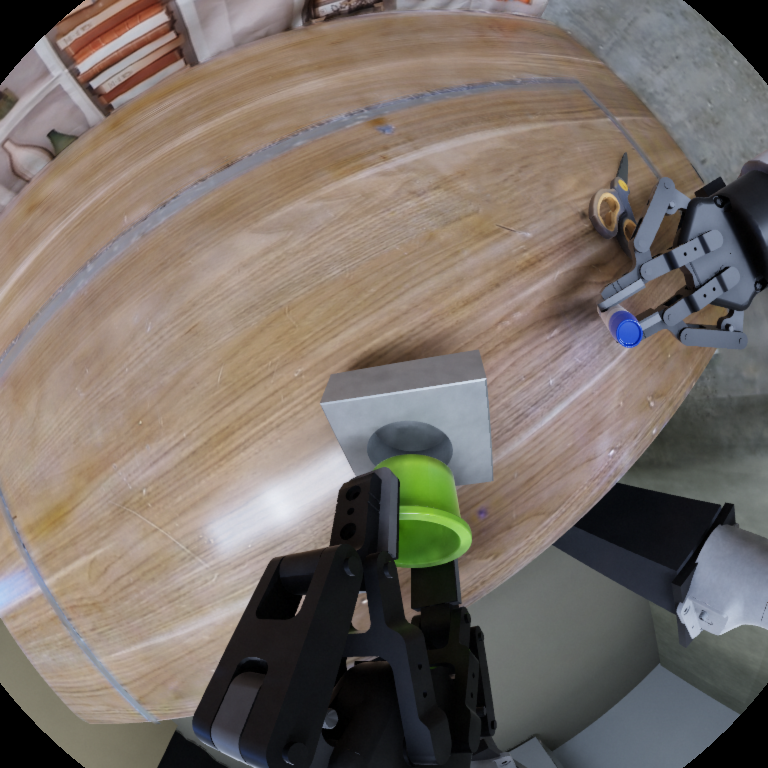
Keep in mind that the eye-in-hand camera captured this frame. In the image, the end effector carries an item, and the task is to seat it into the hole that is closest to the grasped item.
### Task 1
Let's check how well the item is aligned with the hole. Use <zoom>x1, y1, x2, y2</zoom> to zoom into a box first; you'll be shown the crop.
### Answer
<zoom>320, 340, 550, 570</zoom>
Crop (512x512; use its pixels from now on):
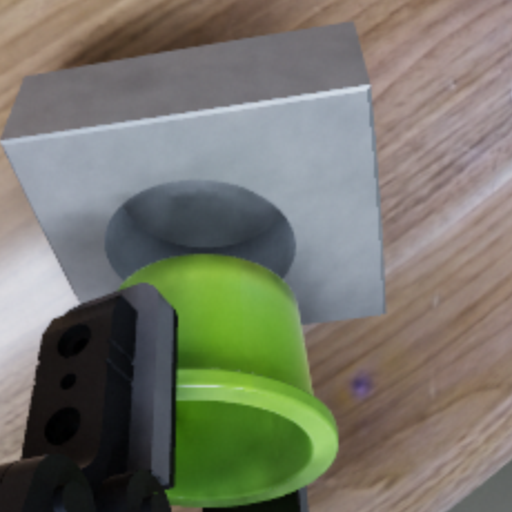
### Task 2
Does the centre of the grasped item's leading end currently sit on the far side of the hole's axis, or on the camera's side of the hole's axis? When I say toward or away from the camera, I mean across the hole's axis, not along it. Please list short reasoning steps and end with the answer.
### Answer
Leading end at [205, 313], hole at [199, 250]
Gap along the axis ≈ 16.1 mm
Pushed straight in, it lands at [208, 259]
Its miss has a component of 8.2 px away from the camera
Scale that way ≈ 2.88 px/mm
Offset = 8.2 / 2.88 = 2.8 mm
=> Far side
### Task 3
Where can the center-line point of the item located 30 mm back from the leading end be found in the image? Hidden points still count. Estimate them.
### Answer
[201, 434]
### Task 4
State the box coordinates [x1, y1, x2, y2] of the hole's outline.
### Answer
[104, 180, 295, 308]
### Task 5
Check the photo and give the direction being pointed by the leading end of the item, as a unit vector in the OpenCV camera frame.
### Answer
[0.08, -0.58, 0.81]
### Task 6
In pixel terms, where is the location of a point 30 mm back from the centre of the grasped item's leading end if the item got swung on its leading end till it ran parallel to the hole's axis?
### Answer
[198, 435]
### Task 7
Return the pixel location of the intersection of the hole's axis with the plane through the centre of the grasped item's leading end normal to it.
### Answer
[196, 305]
